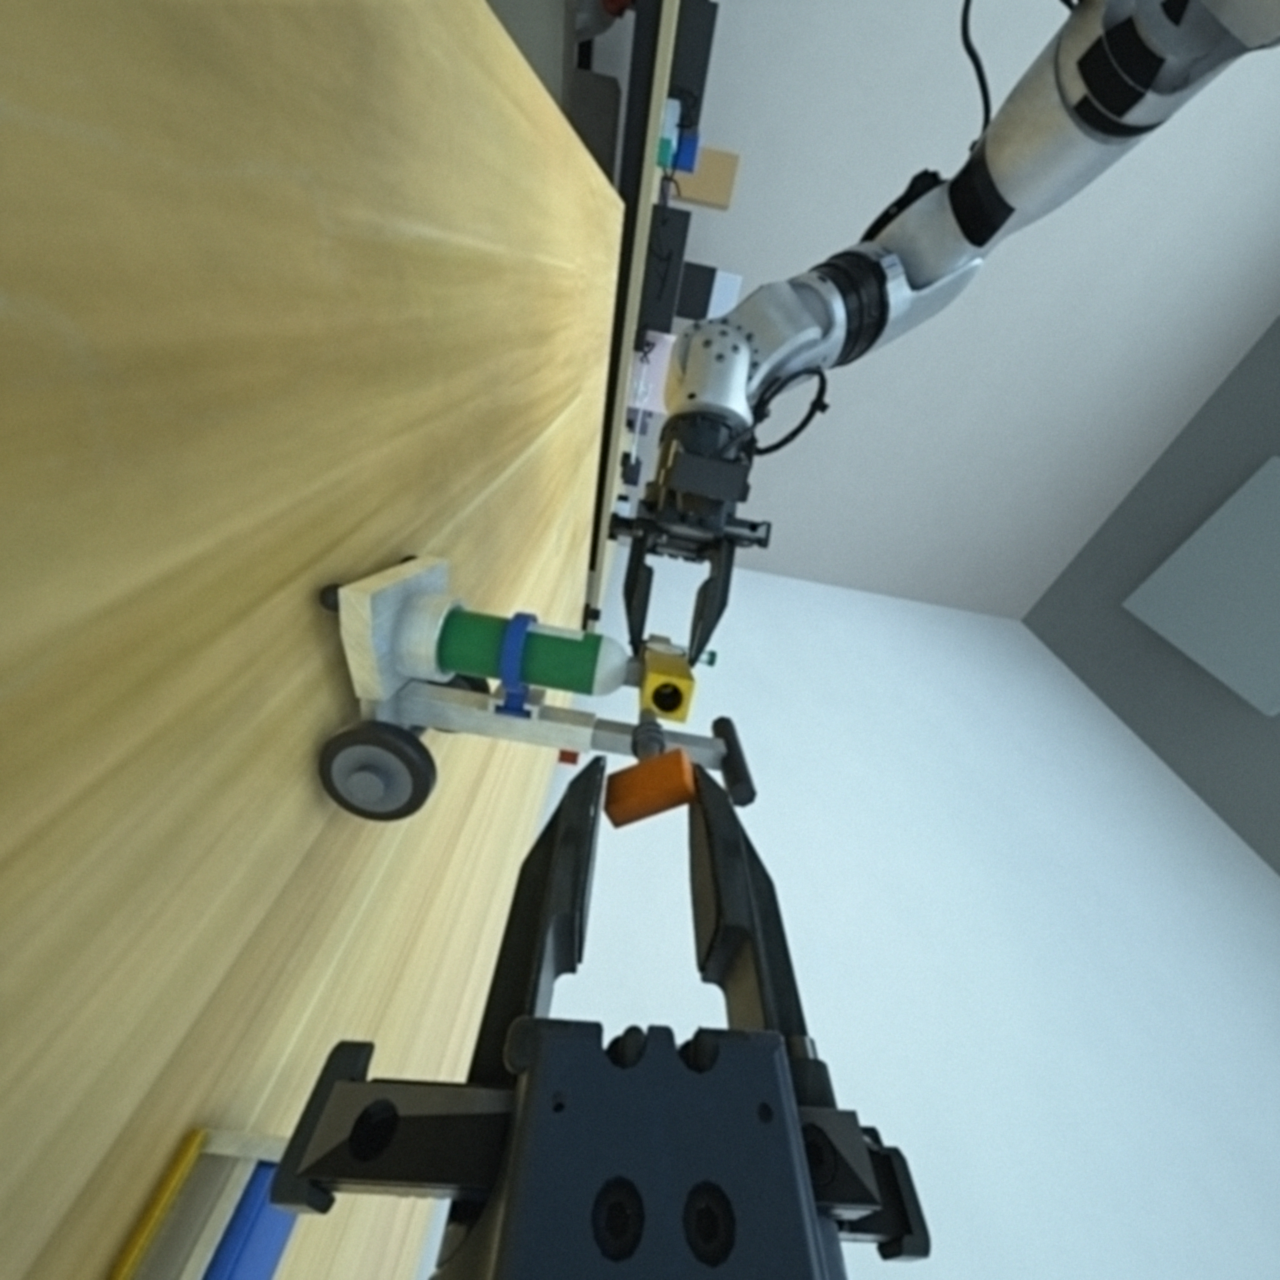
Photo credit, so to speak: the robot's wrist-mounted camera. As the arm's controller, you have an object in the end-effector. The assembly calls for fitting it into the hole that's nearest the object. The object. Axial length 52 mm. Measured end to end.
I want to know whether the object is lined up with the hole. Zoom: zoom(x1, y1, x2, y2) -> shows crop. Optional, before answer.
zoom(560, 630, 700, 770)
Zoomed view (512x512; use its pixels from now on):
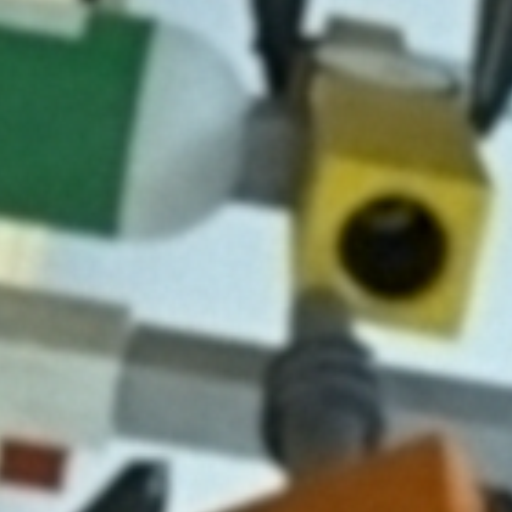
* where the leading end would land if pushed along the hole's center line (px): x=319, y=250
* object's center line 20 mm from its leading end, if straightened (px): x=322, y=366
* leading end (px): x=320, y=292
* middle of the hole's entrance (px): x=393, y=250
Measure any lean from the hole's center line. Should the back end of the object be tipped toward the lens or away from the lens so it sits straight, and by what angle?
Toward the lens, 11°
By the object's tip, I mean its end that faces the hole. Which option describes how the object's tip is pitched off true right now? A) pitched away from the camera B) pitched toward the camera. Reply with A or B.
B
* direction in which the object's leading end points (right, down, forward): [0.01, -0.38, 0.93]
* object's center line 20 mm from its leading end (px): x=322, y=402
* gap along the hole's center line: 13.5 mm
